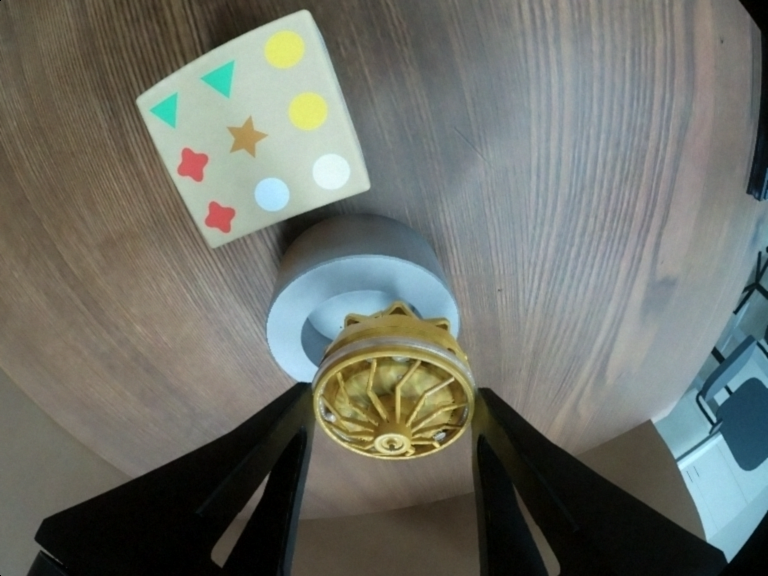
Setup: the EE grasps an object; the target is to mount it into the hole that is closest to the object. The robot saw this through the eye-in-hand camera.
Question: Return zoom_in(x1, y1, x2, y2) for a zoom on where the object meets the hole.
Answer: zoom_in(230, 200, 560, 530)
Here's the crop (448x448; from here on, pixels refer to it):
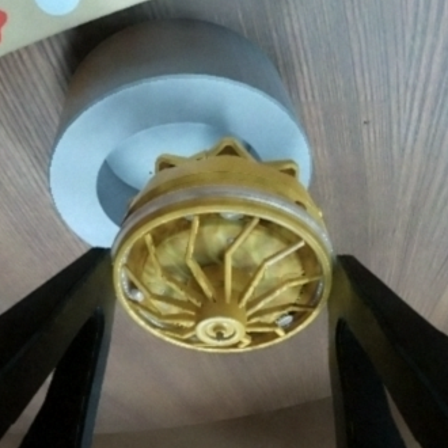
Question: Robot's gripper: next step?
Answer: Tilt the object's back end 8° to the right and 11° further from the camera, pivoting on its leading end. Shift the object 10.6 mm to the left and 7.6 mm further from the camera. Then push it straight in.
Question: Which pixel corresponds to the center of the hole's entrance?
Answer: [181, 191]
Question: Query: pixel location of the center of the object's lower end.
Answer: [224, 220]
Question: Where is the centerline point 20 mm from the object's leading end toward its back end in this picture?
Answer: [221, 276]
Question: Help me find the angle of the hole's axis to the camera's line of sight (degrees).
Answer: 46
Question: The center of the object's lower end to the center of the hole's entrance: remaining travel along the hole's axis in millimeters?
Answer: 19.9 mm
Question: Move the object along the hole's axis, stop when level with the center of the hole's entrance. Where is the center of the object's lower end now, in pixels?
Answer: [214, 169]
